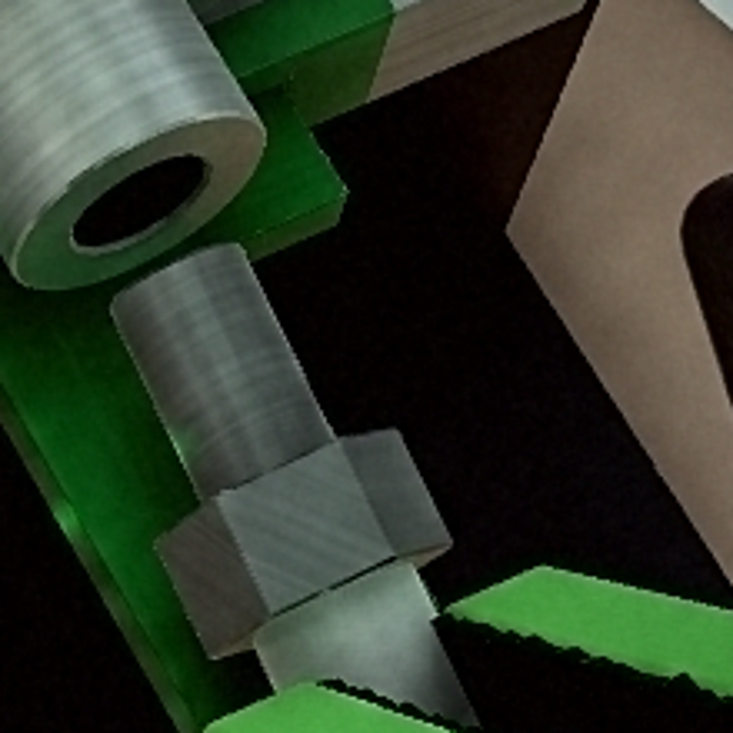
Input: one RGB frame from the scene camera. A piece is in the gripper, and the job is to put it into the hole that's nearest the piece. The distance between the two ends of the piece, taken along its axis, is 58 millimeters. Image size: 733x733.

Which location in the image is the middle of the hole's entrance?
(140, 204)
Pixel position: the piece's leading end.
(172, 273)
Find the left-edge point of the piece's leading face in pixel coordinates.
(107, 306)
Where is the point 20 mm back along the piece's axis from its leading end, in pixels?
(299, 536)
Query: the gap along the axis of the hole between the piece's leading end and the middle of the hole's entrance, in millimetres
5.6
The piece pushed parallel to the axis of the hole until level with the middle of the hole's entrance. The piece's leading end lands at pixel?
(133, 208)
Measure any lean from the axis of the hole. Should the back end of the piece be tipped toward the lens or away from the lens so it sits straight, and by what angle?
Toward the lens, 9°
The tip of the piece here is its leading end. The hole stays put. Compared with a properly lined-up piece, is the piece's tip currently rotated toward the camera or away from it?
The tip is rotated 9° toward the camera.
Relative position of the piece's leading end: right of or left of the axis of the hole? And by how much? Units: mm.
0.5 mm left
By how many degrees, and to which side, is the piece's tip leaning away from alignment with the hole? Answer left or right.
5 degrees, right
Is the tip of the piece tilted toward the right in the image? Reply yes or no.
yes
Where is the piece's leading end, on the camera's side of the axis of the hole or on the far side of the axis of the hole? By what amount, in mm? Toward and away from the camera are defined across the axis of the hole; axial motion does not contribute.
0.1 mm to the far side
